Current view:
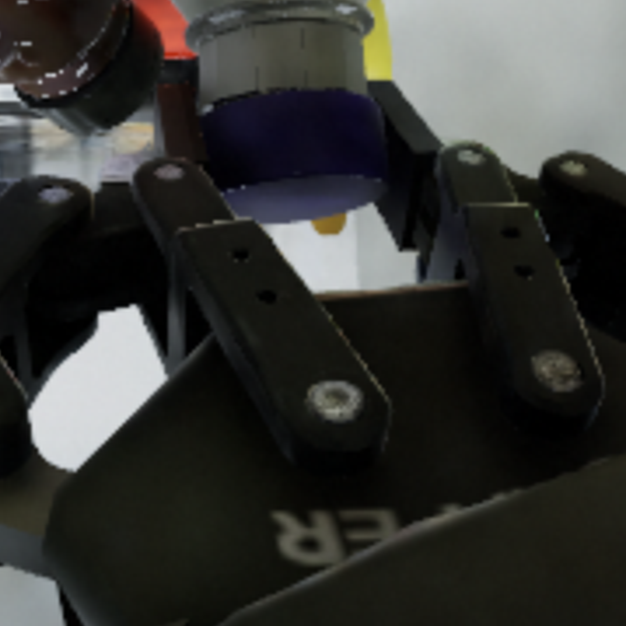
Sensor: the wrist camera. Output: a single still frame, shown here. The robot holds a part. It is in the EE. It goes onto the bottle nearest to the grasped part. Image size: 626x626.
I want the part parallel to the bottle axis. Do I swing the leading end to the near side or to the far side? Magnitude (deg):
Near side, 7.5°
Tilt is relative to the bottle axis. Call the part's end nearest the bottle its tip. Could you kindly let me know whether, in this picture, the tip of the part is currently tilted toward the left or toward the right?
The tip is tilted toward the left.
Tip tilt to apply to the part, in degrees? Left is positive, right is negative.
-2.1°
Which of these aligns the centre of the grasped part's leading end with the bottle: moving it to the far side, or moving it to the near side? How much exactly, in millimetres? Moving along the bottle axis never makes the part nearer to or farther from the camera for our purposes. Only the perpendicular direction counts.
Can't tell exactly from this view: probably between 8.0 mm to the near side and 5.0 mm to the far side. A closer look or another angle would help.
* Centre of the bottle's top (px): (284, 109)
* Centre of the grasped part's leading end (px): (284, 124)
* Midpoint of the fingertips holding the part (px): (272, 120)
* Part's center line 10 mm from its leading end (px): (288, 170)
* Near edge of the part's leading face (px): (281, 87)
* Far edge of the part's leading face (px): (286, 154)
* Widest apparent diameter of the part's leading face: 195 px
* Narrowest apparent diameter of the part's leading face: 66 px
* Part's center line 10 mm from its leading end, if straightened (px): (286, 172)
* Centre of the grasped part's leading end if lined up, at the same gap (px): (285, 124)
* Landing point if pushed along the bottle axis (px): (283, 110)
